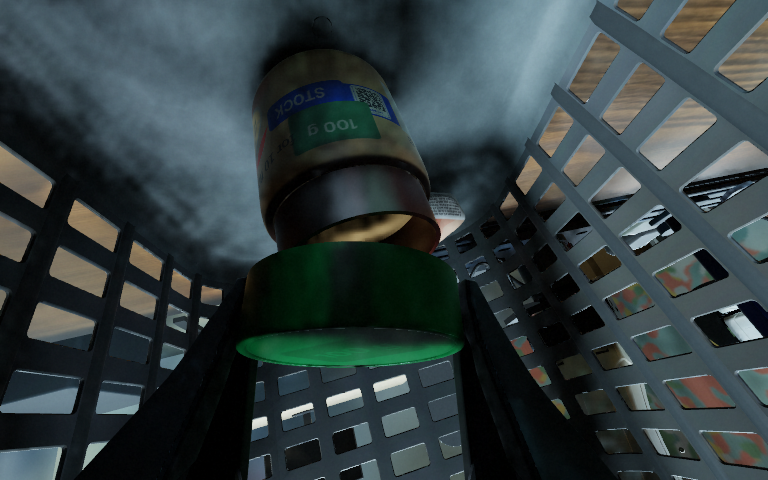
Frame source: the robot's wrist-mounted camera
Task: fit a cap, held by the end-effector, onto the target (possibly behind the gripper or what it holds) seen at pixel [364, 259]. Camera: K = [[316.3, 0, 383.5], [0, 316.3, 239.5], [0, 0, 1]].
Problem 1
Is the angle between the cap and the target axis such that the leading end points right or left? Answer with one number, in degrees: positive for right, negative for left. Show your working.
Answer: Leading end at (354, 289)
20 mm back along its center line: (353, 351)
If it were straight, that would be at (369, 349)
The difference has a component of 16.0 px left
At about 3.32 px/mm, that's 16.0 / 3.32 = 4.8 mm
Its rear end leans asin(4.8 / 20) = 14° that way, so its leading end points right
So: 14
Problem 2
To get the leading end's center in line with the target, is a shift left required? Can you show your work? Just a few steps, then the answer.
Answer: Leading end at (354, 289), target at (364, 259)
Gap along the axis ≈ 11.8 mm
Pushed straight on, it lands at (347, 258)
Its miss has a component of 16.4 px left
Scale that way ≈ 2.8 px/mm
Offset = 16.4 / 2.8 = 5.9 mm
So: No
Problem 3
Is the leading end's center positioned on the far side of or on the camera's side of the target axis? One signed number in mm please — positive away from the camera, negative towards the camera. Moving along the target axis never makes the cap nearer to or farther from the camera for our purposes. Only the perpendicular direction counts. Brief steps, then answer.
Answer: Leading end at (354, 289), target at (364, 259)
Gap along the axis ≈ 11.8 mm
Pushed straight on, it lands at (347, 258)
Its miss has a component of 5.6 px towards the camera
Scale that way ≈ 1.21 px/mm
Offset = 5.6 / 1.21 = 4.6 mm
So: -4.6
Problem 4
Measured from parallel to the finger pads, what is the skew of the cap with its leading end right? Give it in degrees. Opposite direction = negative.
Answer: -1
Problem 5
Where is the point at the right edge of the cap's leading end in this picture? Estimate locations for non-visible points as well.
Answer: (455, 284)
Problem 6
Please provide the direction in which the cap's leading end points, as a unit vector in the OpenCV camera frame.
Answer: [-0.03, -0.87, 0.48]
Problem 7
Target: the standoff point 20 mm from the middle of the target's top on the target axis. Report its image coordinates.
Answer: (378, 311)
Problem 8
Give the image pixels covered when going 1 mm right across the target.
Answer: 2.7
